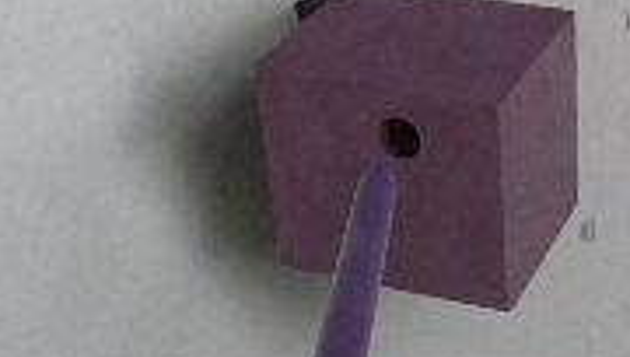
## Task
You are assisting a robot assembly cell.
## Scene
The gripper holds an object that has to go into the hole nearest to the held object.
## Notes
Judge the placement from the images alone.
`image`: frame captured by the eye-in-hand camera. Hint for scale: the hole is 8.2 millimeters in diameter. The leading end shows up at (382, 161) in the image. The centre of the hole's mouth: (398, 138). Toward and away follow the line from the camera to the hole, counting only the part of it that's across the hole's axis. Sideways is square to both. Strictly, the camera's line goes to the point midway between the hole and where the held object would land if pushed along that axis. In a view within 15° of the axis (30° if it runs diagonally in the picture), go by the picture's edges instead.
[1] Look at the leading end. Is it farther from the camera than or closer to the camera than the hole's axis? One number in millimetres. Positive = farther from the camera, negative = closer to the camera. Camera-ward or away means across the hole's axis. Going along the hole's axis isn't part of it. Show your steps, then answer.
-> Leading end at (382, 161), hole at (398, 138)
Gap along the axis ≈ 12.4 mm
Pushed straight in, it lands at (415, 125)
Its miss has a component of 20.6 px closer to the camera
Scale that way ≈ 4.58 px/mm
Offset = 20.6 / 4.58 = 4.5 mm
Final answer: -4.5
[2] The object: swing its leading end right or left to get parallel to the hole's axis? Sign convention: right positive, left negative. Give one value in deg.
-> 9
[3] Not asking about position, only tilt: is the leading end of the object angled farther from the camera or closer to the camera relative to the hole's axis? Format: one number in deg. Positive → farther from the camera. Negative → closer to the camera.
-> 25
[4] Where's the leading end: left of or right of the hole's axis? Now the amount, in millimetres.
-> Right, 0.6 mm
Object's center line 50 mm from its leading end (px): (356, 281)
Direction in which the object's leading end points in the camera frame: [-0.07, -0.25, 0.97]
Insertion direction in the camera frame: [0.32, -0.45, 0.84]
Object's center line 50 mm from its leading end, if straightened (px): (216, 349)
